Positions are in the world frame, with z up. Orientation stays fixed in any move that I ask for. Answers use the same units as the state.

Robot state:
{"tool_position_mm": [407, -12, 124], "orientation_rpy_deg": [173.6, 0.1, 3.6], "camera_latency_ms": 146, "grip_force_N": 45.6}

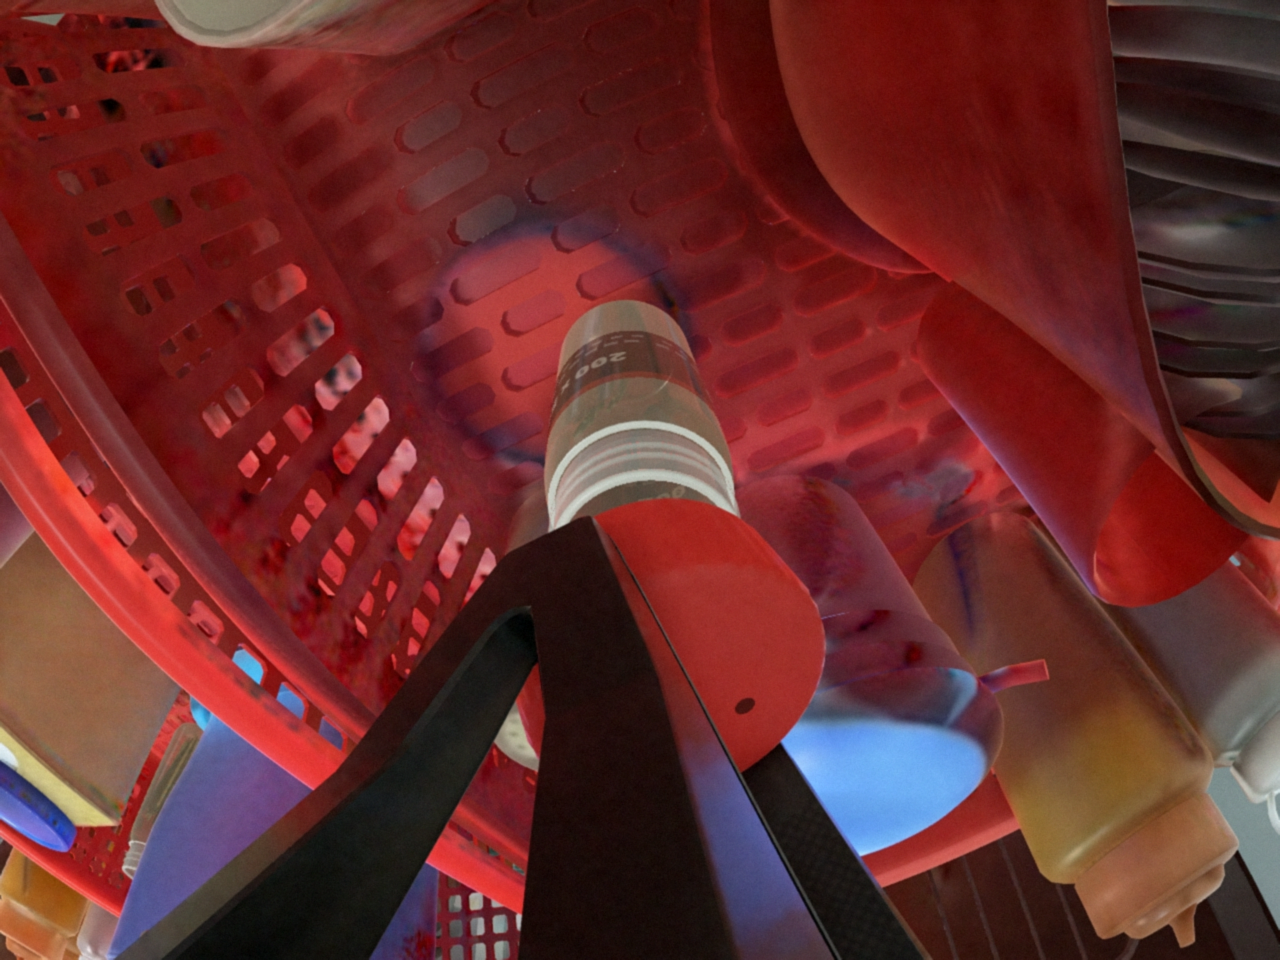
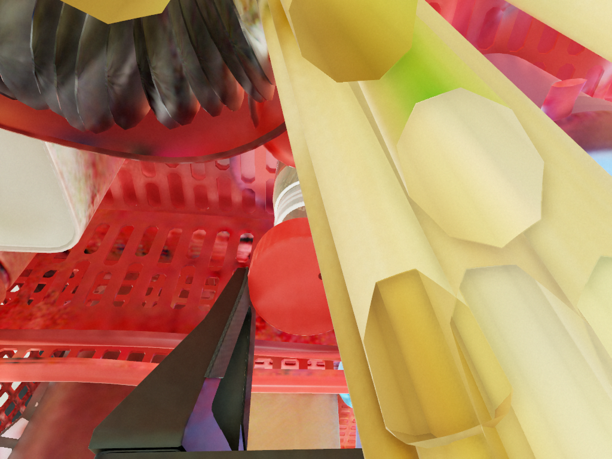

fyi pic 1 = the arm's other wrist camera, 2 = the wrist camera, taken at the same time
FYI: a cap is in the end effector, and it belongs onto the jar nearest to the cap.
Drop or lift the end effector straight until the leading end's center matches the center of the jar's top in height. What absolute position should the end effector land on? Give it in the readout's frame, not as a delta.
[407, -12, 102]
